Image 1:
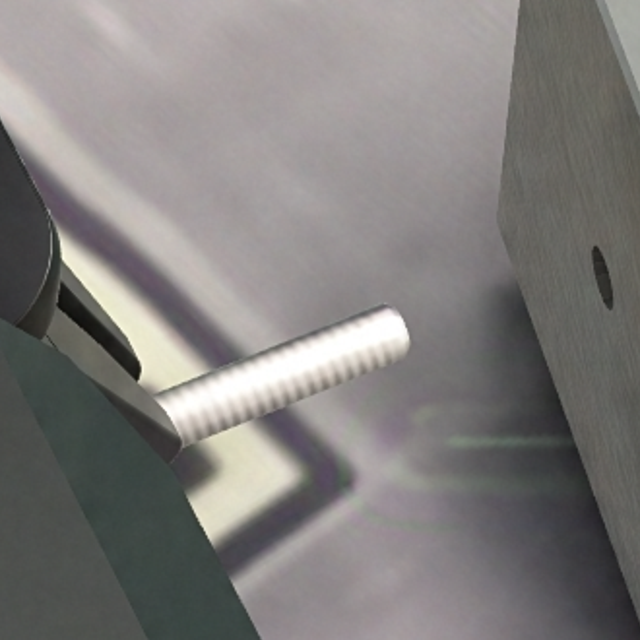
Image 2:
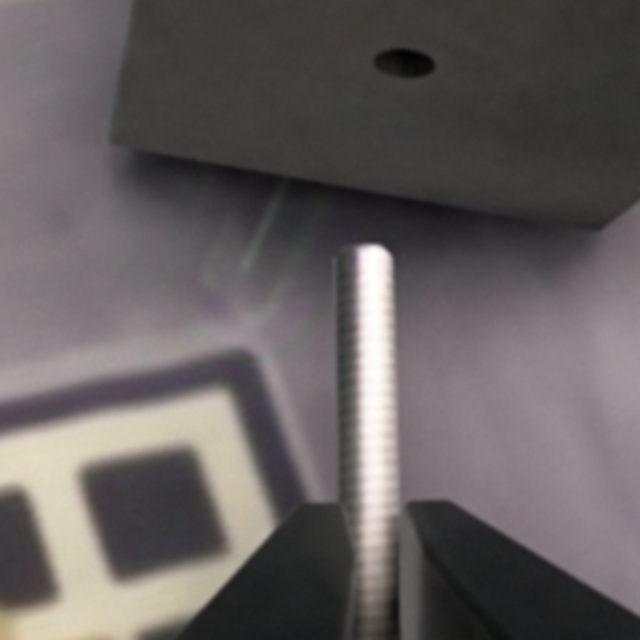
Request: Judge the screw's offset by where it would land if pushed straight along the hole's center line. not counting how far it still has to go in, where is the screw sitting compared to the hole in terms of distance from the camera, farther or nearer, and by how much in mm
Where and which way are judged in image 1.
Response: farther, 3.6 mm

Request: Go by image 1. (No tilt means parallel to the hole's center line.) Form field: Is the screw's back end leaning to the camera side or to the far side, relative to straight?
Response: The back end leans 1.8° to the camera side.

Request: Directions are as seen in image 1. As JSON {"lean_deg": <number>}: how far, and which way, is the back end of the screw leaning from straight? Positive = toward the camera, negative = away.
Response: {"lean_deg": 1.8}

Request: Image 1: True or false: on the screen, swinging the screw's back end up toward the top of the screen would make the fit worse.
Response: False

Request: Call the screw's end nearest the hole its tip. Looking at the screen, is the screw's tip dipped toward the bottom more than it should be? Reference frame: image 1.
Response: No

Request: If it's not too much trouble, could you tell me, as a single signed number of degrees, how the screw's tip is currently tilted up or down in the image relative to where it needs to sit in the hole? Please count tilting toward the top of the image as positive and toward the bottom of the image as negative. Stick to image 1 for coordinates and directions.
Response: +7.6°
